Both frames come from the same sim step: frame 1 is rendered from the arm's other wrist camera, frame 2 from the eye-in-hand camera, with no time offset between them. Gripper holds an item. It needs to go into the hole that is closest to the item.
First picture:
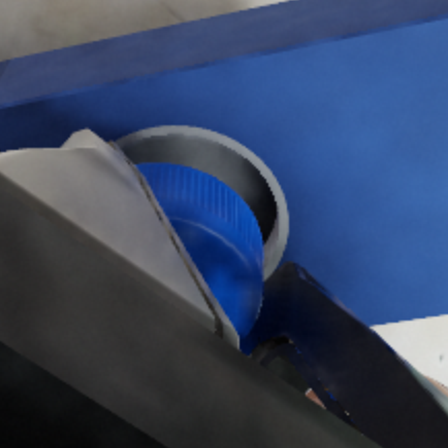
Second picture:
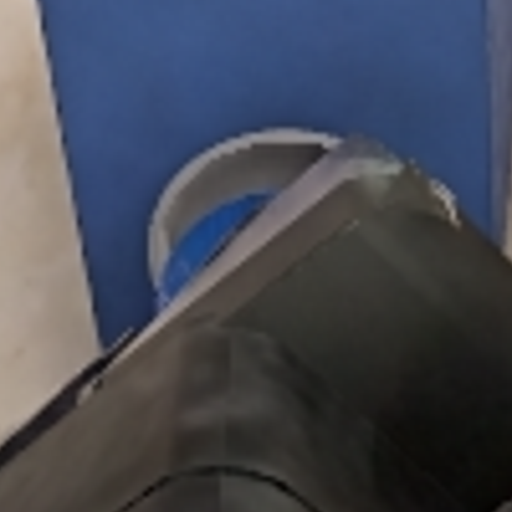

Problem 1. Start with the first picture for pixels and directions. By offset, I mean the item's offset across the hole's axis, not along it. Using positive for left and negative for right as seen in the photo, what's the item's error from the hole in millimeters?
+2.1 mm
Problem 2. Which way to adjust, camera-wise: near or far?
Near.
